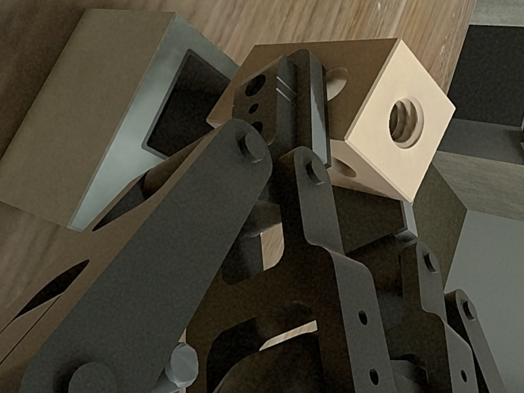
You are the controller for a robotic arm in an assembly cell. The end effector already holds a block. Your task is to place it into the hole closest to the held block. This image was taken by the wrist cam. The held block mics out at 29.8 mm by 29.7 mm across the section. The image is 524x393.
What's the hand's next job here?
Swing the block's tail end 14° away from the camera, pivoting on its leading end. Twist it 8° counterclockwise, as seen from its tail end. Move the block 6.8 mm down in the image and 12.9 mm towards the camera. Then push it straight in.
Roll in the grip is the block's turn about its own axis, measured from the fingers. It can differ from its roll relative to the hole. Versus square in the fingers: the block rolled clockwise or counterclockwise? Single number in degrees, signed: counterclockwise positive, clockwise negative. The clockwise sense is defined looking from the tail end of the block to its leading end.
-1
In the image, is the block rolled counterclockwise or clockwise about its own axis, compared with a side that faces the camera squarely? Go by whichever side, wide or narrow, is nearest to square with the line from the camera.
Clockwise
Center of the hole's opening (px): [201, 119]
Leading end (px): [262, 108]
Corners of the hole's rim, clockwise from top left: [189, 53], [248, 99], [213, 180], [145, 145]
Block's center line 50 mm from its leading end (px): [373, 119]
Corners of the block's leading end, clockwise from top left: [254, 43], [311, 98], [269, 171], [204, 120]
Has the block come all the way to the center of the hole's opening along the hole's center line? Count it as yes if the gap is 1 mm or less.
No
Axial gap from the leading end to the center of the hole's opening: 12.5 mm
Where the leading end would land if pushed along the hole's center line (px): [234, 104]
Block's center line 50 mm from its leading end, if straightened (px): [398, 129]
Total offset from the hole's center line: 14.5 mm
